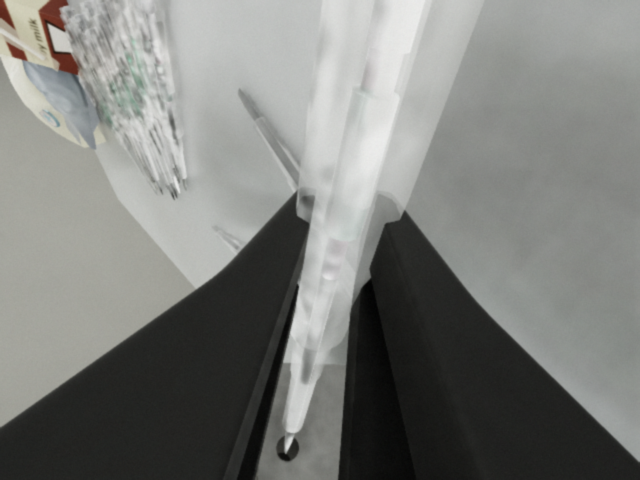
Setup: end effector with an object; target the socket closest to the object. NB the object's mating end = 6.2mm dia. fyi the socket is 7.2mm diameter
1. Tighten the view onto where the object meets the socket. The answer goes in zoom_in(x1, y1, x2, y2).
zoom_in(240, 380, 340, 480)
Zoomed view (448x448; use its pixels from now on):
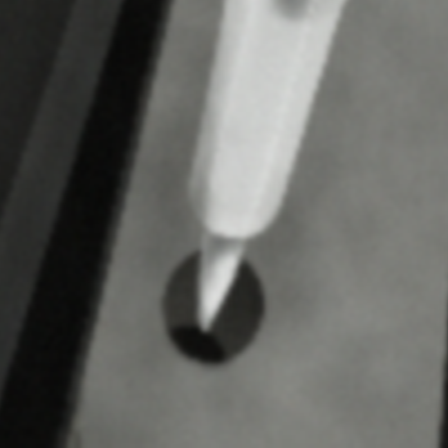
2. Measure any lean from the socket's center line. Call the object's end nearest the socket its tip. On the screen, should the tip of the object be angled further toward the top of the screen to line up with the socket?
Yes
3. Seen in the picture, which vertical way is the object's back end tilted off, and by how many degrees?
Up, 13°
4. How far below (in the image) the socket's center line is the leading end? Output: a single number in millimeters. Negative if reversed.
0.0
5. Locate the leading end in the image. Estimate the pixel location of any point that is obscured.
(208, 299)
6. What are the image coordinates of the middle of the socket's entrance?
(213, 305)
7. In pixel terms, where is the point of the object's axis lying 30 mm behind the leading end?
(261, 87)
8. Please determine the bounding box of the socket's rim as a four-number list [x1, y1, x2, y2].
[162, 248, 264, 363]
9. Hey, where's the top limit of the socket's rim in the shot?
(216, 248)
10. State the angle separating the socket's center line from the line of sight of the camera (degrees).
9 degrees
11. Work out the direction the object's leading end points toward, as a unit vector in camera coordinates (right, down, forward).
[-0.16, 0.76, 0.62]
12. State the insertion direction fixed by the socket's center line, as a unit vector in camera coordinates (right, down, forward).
[-0.14, 0.60, 0.79]
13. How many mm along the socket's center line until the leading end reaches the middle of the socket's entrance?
Can't tell exactly from nearly end-on: probably 0 to 9 mm. A side view would settle it.
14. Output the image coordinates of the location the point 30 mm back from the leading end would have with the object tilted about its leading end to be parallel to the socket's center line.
(242, 210)
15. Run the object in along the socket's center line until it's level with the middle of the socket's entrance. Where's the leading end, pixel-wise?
(206, 304)
